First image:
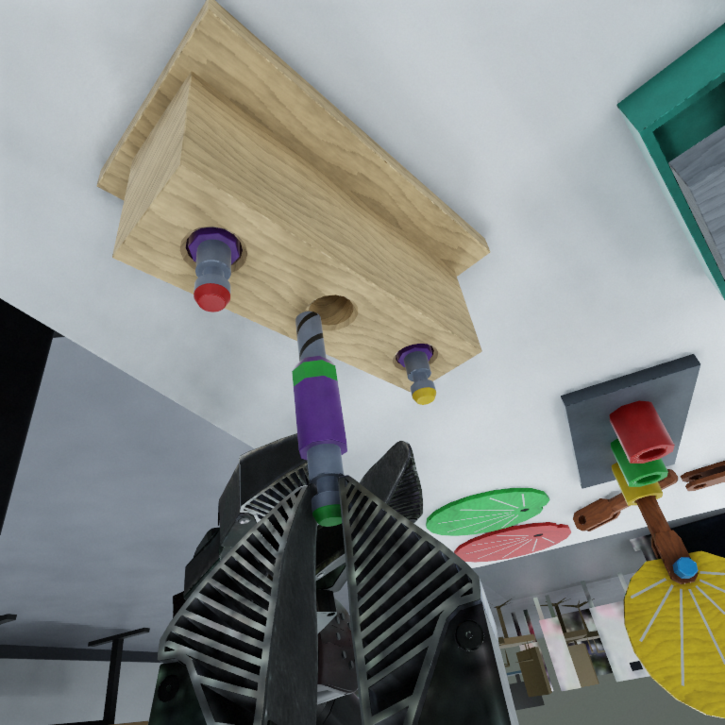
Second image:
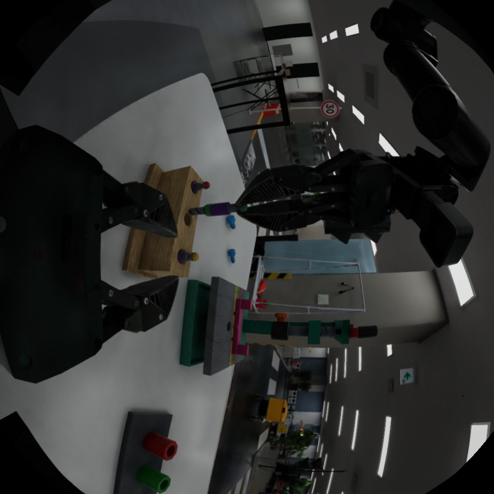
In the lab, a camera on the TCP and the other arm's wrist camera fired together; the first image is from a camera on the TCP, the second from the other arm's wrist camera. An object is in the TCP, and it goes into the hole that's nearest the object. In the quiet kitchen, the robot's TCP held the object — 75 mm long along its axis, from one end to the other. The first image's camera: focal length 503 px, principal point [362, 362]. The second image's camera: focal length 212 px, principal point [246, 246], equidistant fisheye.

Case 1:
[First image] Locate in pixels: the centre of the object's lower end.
[307, 313]
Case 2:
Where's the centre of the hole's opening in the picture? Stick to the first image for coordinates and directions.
[331, 313]
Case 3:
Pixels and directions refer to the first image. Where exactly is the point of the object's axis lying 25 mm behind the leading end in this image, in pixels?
[314, 370]
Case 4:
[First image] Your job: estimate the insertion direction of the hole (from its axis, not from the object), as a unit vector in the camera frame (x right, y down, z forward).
[-0.14, -0.81, 0.57]
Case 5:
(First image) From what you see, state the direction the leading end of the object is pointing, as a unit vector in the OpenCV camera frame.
[-0.15, -0.81, 0.57]
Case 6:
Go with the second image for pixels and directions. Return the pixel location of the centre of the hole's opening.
[188, 219]
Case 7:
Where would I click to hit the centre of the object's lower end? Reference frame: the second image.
[189, 211]
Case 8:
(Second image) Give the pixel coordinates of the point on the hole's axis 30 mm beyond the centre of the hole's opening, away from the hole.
[209, 217]
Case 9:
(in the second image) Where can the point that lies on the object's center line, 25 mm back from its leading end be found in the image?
[206, 210]
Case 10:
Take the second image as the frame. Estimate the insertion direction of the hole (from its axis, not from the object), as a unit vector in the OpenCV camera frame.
[-0.96, 0.02, 0.29]
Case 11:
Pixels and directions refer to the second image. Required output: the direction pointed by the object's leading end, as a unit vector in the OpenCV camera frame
[-0.96, 0.01, 0.28]
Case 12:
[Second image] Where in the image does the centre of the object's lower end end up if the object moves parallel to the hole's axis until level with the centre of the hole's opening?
[188, 212]
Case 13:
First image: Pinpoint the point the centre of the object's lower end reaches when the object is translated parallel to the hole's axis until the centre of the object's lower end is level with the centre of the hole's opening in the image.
[307, 310]
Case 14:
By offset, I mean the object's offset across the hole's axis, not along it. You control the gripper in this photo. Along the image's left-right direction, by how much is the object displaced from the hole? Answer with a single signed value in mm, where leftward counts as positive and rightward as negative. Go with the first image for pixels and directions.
+8.6 mm
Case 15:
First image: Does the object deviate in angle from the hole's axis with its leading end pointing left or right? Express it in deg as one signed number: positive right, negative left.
-1
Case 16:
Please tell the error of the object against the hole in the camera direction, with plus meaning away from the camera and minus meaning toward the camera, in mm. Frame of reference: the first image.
-3.3 mm
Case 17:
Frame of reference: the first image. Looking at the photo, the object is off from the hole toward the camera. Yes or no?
Yes
